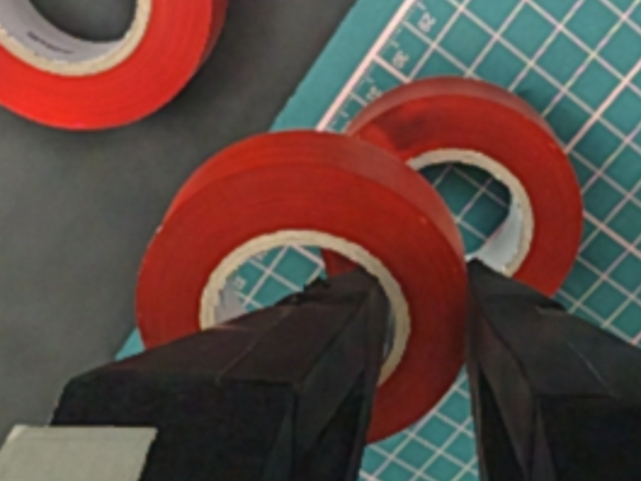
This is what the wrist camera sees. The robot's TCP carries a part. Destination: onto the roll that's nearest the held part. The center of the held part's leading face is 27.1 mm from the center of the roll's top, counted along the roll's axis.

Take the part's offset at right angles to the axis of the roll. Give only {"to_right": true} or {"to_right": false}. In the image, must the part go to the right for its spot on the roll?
{"to_right": true}
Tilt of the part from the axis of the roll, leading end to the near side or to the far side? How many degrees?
1 degree to the near side
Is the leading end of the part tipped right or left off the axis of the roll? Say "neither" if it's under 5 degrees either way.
neither
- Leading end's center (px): (315, 276)
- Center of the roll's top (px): (449, 230)
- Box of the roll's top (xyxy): [317, 97, 584, 343]
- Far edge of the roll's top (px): (437, 346)
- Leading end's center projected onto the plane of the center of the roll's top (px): (327, 221)
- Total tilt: 1 degree
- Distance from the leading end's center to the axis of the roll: 2.73 cm
